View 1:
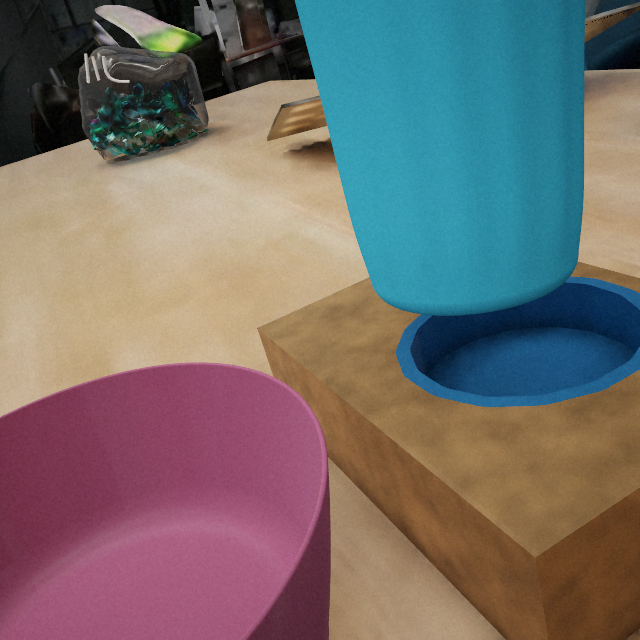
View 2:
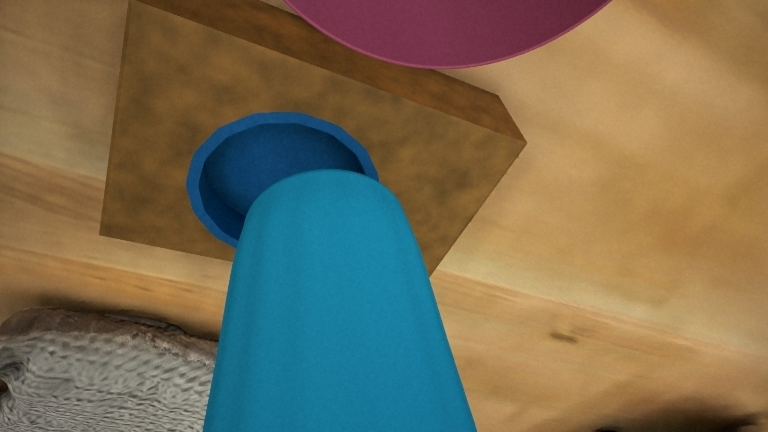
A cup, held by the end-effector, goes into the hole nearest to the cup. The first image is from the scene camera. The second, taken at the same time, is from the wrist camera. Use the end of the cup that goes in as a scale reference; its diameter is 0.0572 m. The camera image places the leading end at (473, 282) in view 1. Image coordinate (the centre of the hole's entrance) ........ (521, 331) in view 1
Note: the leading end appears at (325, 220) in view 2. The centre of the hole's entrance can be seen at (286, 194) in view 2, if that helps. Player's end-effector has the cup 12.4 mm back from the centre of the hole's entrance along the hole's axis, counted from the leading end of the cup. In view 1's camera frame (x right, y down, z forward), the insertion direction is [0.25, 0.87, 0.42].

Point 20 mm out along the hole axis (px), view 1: (511, 263)
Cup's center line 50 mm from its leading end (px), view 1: (449, 92)
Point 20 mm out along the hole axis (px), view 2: (284, 233)
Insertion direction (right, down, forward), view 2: [-0.12, -0.66, 0.74]
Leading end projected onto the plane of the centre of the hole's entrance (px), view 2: (324, 198)
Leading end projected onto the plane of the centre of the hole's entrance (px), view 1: (479, 321)

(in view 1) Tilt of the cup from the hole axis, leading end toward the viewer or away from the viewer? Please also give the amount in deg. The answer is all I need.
Toward, 5.2°

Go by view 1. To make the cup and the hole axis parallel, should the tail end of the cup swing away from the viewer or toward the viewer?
Toward

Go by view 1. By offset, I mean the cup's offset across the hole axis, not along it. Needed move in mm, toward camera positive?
9 mm

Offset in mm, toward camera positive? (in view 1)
-9 mm

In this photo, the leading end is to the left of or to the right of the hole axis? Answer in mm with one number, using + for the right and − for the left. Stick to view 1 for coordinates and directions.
-10

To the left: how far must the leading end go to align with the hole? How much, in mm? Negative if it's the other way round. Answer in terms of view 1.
-10

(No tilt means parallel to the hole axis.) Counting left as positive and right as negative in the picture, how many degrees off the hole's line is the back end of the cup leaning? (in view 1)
-2.3°

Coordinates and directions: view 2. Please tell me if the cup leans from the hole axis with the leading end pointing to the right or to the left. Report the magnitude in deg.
Left, 1.0°
